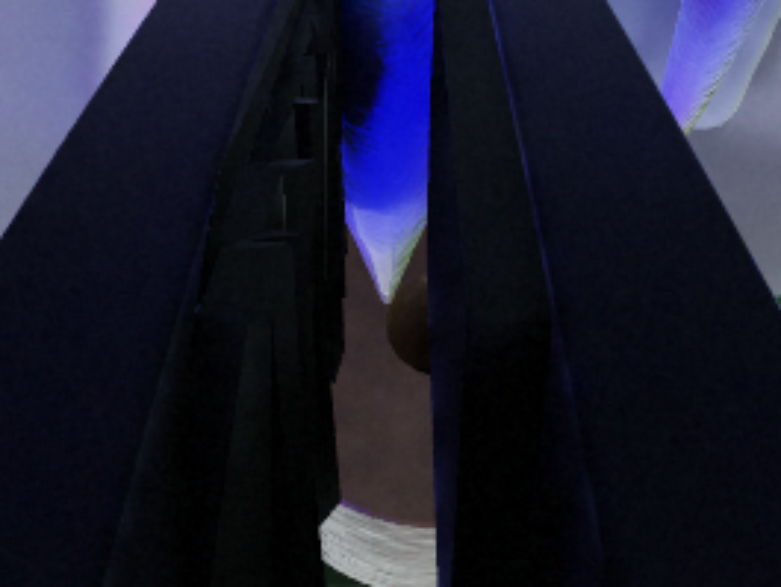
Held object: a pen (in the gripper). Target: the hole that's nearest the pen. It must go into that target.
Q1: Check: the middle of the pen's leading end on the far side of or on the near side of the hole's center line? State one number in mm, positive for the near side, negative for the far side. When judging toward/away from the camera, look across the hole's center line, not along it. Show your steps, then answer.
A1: Leading end at (386, 299), hole at (441, 324)
Gap along the axis ≈ 13.1 mm
Pushed straight in, it lands at (385, 344)
Its miss has a component of 25.1 px to the near side
Scale that way ≈ 7.79 px/mm
Offset = 25.1 / 7.79 = 3.2 mm
Answer: 3.2

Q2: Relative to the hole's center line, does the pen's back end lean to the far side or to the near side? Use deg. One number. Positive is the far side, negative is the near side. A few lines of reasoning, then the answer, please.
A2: If it were straight, the pen would be seen about 24° from end-on
It's seen about 26° from end-on
Its back end leans 26 - 24 = 2° to the far side, so its leading end points to the near side
Answer: 2

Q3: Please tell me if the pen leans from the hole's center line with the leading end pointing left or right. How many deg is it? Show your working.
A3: Leading end at (386, 299)
30 mm back along its center line: (385, 142)
If it were straight, that would be at (391, 149)
The difference has a component of 6.3 px left
At about 12.01 px/mm, that's 6.3 / 12.01 = 0.5 mm
Its back end leans asin(0.5 / 30) = 1° that way, so its leading end points right
Answer: Right, 1 degree

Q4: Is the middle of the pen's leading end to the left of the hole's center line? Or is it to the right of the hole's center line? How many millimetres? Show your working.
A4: Leading end at (386, 299), hole at (441, 324)
Gap along the axis ≈ 13.1 mm
Pushed straight in, it lands at (385, 344)
Its miss has a component of 54.3 px left
Scale that way ≈ 8.55 px/mm
Offset = 54.3 / 8.55 = 6.4 mm
Answer: Left, 6.4 mm
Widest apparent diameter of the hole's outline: 112 px
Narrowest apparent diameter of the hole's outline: 101 px
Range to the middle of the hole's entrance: 13.1 cm
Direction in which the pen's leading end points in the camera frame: [0.01, 0.65, 0.76]
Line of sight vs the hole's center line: 23 degrees
